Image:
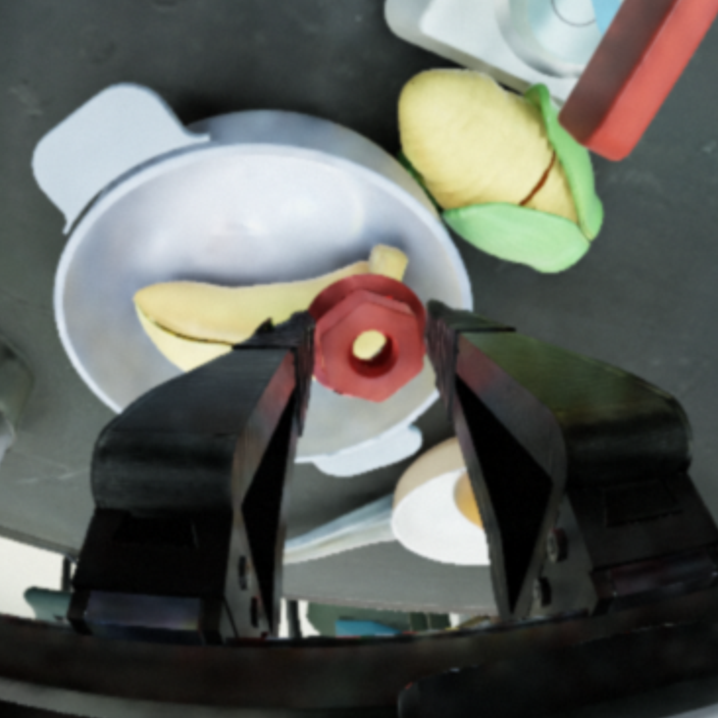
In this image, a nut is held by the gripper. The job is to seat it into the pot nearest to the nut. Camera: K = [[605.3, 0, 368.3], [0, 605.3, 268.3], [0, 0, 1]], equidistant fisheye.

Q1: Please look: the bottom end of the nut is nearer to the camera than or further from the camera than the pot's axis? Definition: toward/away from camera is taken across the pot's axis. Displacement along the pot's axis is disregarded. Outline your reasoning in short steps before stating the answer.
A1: Leading end at (364, 335), pot at (261, 341)
Gap along the axis ≈ 6.7 mm
Pushed straight in, it lands at (362, 318)
Its miss has a component of 20.7 px nearer to the camera
Scale that way ≈ 2.68 px/mm
Offset = 20.7 / 2.68 = 7.7 mm
Answer: Nearer
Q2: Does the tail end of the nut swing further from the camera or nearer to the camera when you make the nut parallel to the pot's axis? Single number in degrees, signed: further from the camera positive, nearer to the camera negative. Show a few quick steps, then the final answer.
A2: Leading end at (364, 335)
10 mm back along its center line: (371, 349)
If it were straight, that would be at (367, 363)
The difference has a component of 11.1 px nearer to the camera
At about 2.82 px/mm, that's 11.1 / 2.82 = 3.9 mm
Its tail end leans asin(3.9 / 10) = 23° that way, so its leading end points further from the camera
Answer: +23
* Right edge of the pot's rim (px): (463, 336)
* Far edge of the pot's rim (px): (274, 459)
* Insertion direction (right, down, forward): [-0.09, -0.60, 0.79]
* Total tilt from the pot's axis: 24°
